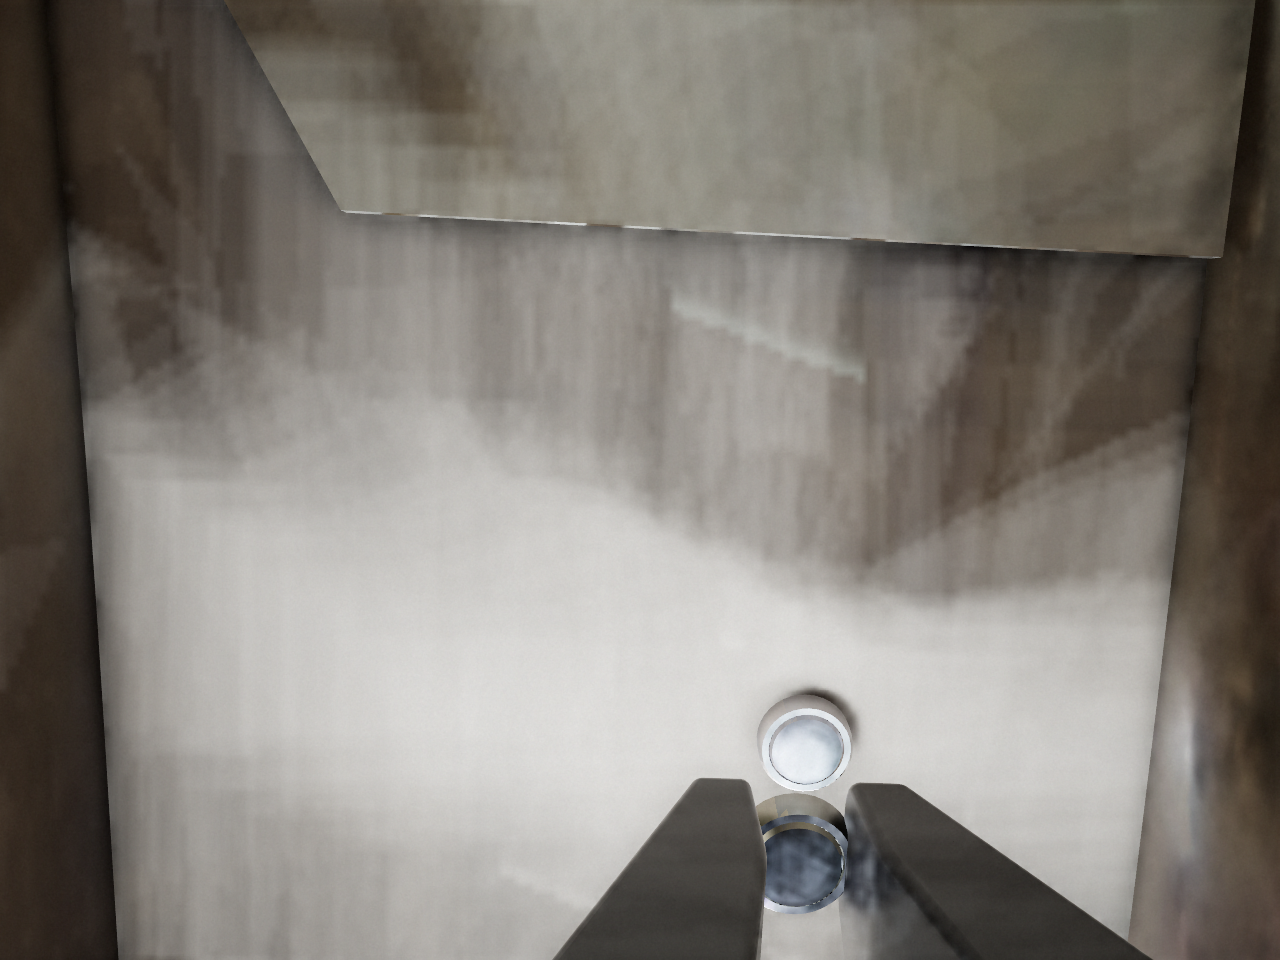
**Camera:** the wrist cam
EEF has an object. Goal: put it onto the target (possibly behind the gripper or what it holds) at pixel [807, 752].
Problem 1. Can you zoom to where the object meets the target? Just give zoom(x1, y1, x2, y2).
zoom(550, 480, 1030, 960)
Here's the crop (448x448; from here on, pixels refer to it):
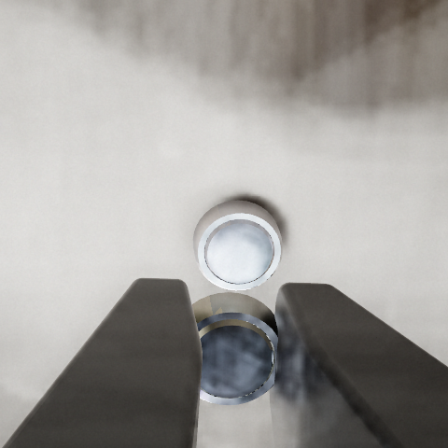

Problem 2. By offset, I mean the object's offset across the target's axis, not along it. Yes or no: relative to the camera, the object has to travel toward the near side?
No

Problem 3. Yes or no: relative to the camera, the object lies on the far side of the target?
No

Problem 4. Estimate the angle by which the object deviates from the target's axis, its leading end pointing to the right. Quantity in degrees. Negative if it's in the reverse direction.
1

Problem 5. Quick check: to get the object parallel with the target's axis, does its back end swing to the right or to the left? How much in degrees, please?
Right, 1°

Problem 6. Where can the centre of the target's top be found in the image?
[240, 254]

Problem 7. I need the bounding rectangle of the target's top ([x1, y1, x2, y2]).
[196, 214, 283, 294]

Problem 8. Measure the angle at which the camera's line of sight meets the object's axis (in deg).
31°

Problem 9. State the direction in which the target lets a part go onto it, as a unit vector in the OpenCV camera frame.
[0.00, -0.24, 0.97]

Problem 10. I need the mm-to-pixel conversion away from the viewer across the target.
9.4

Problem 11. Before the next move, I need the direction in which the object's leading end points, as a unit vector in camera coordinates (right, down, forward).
[0.00, -0.28, 0.96]

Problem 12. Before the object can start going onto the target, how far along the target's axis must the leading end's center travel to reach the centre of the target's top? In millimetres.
24.5 mm

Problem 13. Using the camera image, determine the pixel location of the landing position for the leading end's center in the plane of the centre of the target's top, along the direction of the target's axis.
[201, 217]
